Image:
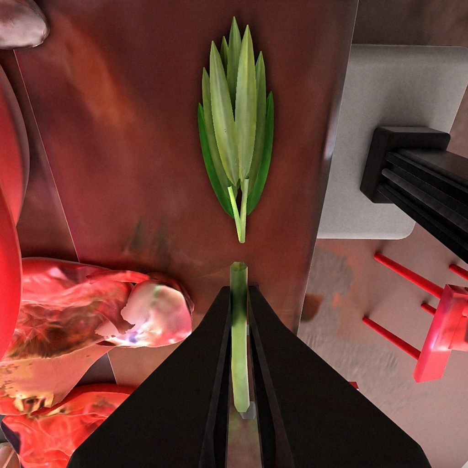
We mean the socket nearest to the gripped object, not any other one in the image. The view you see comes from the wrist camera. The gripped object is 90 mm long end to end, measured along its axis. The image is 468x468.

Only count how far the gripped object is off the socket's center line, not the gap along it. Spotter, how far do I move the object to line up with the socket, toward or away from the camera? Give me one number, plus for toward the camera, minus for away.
-2 mm

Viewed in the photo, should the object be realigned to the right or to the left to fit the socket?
Right

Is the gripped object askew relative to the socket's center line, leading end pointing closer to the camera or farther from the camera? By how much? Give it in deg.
Farther, 1°

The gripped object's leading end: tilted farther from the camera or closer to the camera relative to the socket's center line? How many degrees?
Farther, 1°

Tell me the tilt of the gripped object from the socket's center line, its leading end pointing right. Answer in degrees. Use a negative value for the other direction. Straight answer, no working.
0

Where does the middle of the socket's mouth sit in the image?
(248, 409)

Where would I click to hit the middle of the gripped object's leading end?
(242, 405)

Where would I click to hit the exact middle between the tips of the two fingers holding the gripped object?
(239, 297)

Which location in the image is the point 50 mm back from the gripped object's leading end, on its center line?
(240, 341)

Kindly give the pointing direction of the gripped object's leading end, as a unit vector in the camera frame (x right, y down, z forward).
[0.03, 0.86, 0.51]

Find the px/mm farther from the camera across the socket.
1.9

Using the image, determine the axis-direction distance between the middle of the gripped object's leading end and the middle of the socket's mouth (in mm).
8 mm

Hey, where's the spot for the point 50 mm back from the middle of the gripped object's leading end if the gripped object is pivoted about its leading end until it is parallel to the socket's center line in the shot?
(239, 339)

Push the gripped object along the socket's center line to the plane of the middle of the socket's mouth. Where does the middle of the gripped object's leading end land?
(242, 413)

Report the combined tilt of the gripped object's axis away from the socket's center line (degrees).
1°
